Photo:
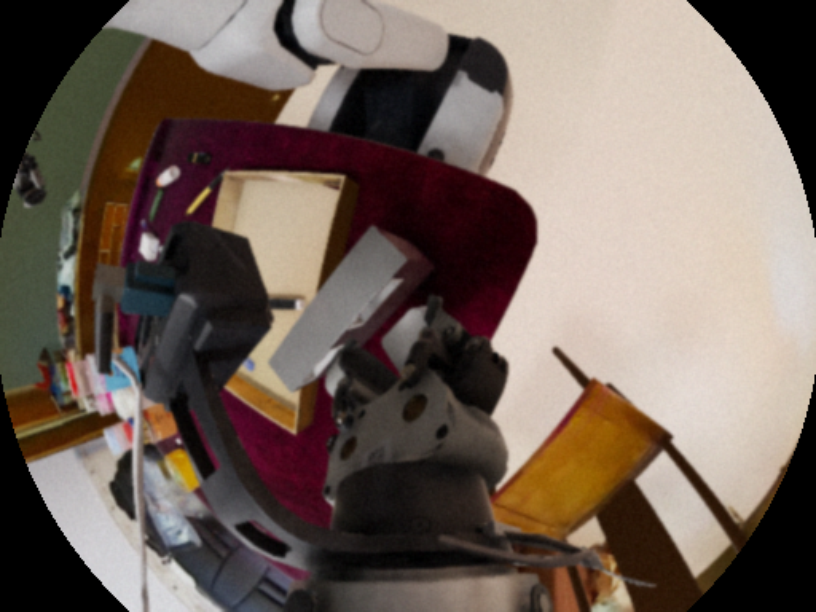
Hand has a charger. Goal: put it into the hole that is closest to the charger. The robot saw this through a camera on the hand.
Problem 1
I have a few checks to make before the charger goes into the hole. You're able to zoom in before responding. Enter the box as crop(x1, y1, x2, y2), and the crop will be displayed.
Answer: crop(280, 210, 440, 370)
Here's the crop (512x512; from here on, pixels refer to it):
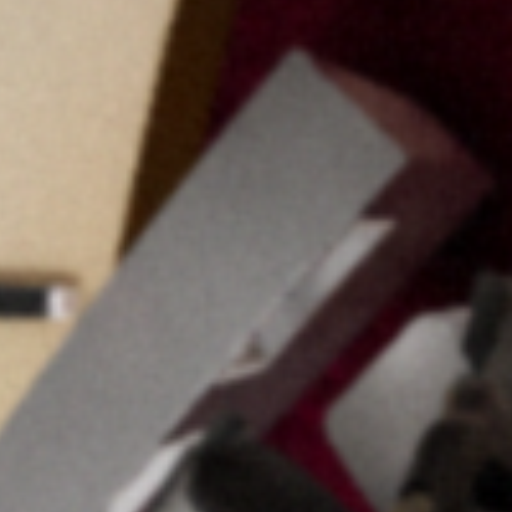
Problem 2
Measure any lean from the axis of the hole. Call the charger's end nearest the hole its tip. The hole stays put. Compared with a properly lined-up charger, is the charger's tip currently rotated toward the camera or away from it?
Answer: The tip is rotated 10.4° away from the camera.
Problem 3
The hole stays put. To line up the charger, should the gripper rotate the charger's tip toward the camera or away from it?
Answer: Rotate the tip 10.4° toward the camera.
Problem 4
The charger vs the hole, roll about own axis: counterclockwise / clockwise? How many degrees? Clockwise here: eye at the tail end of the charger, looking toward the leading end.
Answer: Counterclockwise, 16.3°
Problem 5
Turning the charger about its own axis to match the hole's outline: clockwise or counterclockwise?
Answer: Clockwise
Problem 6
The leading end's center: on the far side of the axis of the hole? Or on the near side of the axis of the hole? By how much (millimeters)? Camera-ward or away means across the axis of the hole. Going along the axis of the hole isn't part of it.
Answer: Hard to tell from this view: somewhere between 20.0 mm to the near side and 2.0 mm to the far side. A closer look or another angle would help.
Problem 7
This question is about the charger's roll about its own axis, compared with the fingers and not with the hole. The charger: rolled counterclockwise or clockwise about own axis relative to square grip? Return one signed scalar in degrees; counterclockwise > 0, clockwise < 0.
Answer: 16.5
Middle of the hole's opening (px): (306, 300)
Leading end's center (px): (399, 359)
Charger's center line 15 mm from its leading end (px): (435, 412)
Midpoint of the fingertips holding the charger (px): (402, 394)
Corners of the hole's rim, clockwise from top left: (350, 231), (384, 231), (269, 359), (226, 372)
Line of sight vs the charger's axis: 73.1°
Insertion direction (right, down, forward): [-0.69, -0.71, 0.15]
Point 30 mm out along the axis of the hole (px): (393, 391)
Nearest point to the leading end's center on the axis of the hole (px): (382, 380)
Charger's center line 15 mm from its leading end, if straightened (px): (445, 406)
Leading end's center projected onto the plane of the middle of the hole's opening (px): (322, 278)
